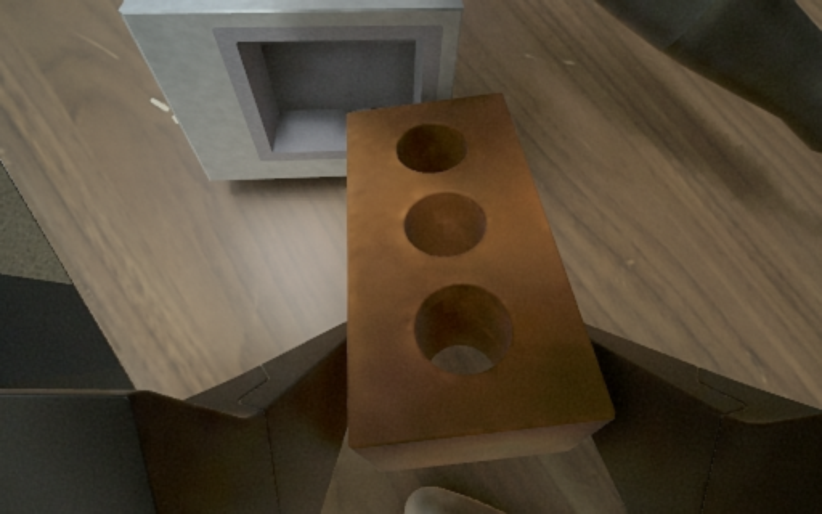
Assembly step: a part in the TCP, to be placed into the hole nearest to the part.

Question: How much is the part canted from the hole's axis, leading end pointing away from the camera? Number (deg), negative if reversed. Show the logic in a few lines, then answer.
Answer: If it were straight, the part would be seen about 42° from end-on
It's seen about 42° from end-on
Its tail end leans 42 - 42 = 0°
=> 0
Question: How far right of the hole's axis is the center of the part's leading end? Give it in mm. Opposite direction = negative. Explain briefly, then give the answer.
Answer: Leading end at (427, 147), hole at (339, 102)
Gap along the axis ≈ 2.7 mm
Pushed straight in, it lands at (426, 142)
Its miss has a component of 83.9 px right
Scale that way ≈ 2.98 px/mm
Offset = 83.9 / 2.98 = 28.2 mm
=> +28.2
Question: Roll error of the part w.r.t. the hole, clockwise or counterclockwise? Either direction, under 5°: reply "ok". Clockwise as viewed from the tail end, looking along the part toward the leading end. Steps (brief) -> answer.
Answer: Across its leading end, its midline runs from (357, 156) to (497, 138)
Matched to the hole, that would run from (356, 150) to (496, 144)
So it's rolled about 7° counterclockwise
=> counterclockwise
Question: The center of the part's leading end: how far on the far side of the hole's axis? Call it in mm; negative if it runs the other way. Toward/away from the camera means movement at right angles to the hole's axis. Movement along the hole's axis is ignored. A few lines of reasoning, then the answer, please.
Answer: Leading end at (427, 147), hole at (339, 102)
Gap along the axis ≈ 2.7 mm
Pushed straight in, it lands at (426, 142)
Its miss has a component of 44.3 px farther from the camera
Scale that way ≈ 2.44 px/mm
Offset = 44.3 / 2.44 = 18.2 mm
=> +18.2
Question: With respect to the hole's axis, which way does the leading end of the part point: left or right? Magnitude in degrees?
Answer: 1° left
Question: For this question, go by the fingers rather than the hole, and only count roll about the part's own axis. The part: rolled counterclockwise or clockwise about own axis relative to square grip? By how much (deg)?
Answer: 2° counterclockwise
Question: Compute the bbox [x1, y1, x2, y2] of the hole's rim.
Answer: [235, 39, 424, 152]
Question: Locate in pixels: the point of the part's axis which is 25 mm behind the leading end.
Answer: (436, 200)
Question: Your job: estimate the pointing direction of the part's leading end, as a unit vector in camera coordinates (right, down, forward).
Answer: [-0.09, -0.83, 0.56]
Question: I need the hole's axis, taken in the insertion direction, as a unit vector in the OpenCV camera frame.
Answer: [-0.08, -0.83, 0.55]
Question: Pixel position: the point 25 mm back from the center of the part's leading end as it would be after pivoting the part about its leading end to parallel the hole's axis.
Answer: (435, 201)
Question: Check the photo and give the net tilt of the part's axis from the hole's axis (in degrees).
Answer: 1
